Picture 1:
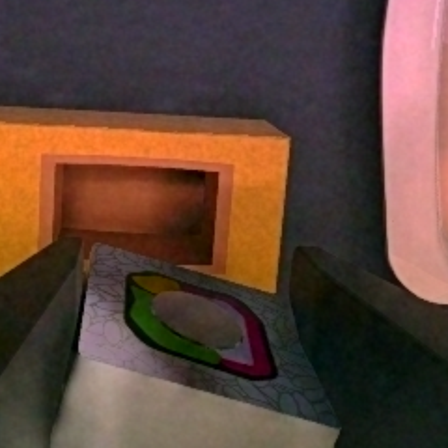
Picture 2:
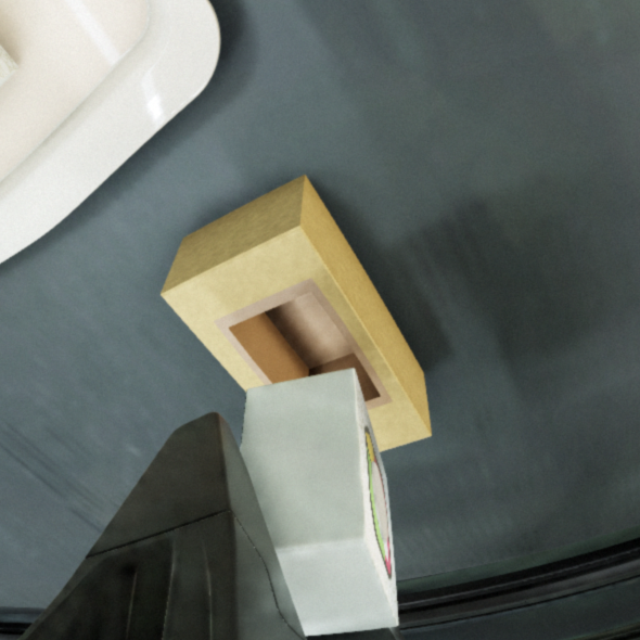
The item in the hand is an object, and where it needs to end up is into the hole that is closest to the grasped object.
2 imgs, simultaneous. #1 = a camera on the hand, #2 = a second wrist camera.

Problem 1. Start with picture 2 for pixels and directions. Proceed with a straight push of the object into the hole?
Not yet. Tilt the object's back end 2.7 degrees left, pivoting on its leading end. Twist it 13.6 degrees counterclockwise, as seen from its back end. Shift the object 5 mm left and 11 mm to the far side. Then push it straight in.

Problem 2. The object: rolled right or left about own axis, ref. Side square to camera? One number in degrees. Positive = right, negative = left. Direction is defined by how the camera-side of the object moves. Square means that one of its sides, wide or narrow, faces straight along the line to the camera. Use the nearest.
-13.4

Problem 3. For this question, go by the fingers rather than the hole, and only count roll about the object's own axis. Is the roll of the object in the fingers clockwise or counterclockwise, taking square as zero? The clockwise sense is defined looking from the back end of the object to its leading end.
Clockwise
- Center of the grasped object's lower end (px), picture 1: [169, 315]
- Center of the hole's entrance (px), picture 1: [134, 214]
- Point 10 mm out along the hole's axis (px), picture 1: [135, 228]
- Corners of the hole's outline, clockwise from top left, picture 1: [55, 161], [219, 170], [211, 267], [51, 258]
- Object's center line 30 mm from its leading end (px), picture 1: [182, 421]
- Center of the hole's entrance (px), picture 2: [308, 363]
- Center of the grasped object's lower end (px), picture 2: [323, 436]
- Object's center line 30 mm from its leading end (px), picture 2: [324, 562]
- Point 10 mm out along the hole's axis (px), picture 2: [306, 390]
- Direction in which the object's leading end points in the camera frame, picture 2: [0.06, -0.67, 0.74]
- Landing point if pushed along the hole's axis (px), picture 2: [327, 333]
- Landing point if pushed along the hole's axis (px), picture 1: [159, 252]
